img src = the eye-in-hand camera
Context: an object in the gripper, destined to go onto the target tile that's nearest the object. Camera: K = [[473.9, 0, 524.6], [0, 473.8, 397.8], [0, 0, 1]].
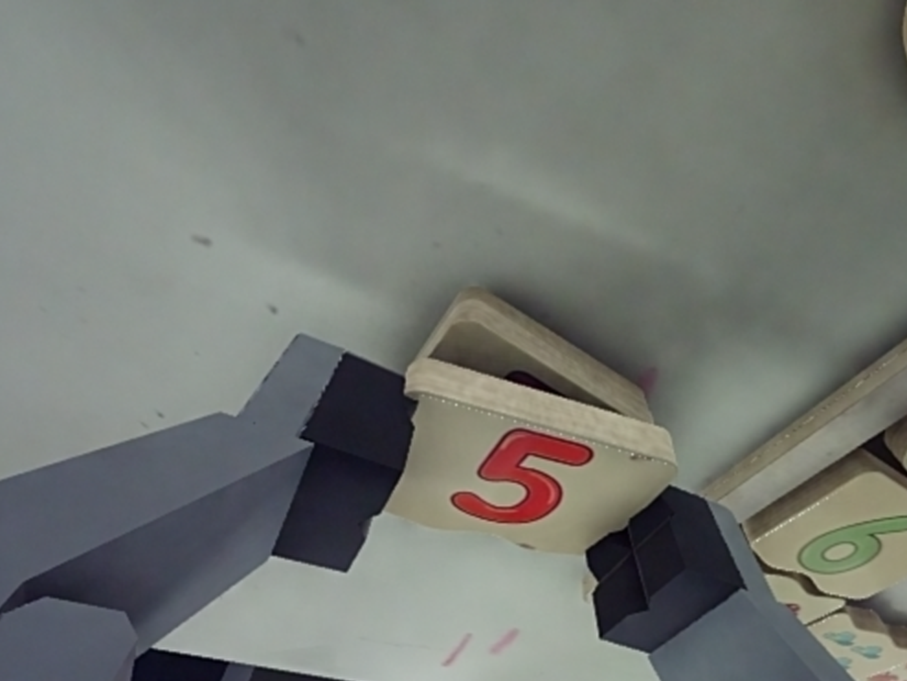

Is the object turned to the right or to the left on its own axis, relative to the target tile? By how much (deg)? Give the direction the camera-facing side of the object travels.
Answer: left, 15.7°
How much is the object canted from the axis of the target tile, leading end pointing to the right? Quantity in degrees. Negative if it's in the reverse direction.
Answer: +1.2
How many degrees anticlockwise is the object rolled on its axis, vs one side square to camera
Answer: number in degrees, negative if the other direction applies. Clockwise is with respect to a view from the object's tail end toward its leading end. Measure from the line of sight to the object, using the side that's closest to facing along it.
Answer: -16.9
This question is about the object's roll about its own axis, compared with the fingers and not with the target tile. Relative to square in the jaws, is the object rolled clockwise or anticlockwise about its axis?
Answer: anticlockwise
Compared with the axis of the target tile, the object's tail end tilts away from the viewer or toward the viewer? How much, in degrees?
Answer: away, 6.8°
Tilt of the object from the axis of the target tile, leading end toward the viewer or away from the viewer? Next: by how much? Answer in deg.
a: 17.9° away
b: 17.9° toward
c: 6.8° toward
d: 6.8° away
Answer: c
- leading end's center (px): (516,458)
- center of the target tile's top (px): (513,444)
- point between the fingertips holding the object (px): (515,456)
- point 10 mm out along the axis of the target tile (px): (510,496)
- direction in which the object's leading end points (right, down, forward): [0.05, -0.70, 0.71]
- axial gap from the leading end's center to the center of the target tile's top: 3 mm
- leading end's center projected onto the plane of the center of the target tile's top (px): (517,444)
